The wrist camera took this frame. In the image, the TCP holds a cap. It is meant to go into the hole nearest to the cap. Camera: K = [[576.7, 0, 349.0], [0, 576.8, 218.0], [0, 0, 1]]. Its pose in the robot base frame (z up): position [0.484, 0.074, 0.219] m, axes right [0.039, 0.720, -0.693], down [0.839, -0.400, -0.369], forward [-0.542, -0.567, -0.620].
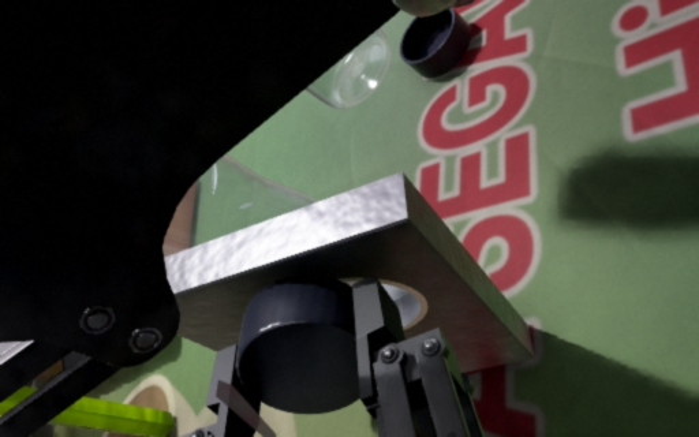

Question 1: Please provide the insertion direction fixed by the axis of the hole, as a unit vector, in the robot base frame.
[-1.00, 0.00, 0.00]

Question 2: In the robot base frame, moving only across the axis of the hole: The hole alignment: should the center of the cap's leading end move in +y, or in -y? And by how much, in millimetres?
+y, 2 mm

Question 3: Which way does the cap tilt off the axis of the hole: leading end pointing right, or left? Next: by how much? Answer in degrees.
right, 1 degree

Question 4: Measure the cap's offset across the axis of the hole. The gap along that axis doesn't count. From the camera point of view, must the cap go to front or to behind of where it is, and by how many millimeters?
To behind, 10 mm

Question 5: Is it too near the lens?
Yes

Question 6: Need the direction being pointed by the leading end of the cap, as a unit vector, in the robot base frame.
[-0.93, -0.25, -0.28]

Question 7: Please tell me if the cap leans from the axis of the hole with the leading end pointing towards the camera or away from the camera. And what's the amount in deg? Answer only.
away, 22 degrees

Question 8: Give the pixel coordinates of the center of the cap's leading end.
(310, 325)

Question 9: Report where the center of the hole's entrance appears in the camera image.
(350, 313)

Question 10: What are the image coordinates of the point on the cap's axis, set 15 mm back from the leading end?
(308, 363)

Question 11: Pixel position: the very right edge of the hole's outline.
(420, 311)

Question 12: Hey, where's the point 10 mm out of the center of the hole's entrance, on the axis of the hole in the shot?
(352, 342)

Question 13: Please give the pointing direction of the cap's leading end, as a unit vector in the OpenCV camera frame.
[-0.02, -0.57, 0.82]

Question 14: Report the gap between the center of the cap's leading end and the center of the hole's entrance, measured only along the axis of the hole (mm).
8 mm

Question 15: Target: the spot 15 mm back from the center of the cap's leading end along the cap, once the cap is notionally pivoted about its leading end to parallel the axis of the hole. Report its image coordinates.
(310, 374)

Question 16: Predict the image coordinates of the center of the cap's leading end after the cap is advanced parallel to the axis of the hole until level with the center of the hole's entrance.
(309, 300)
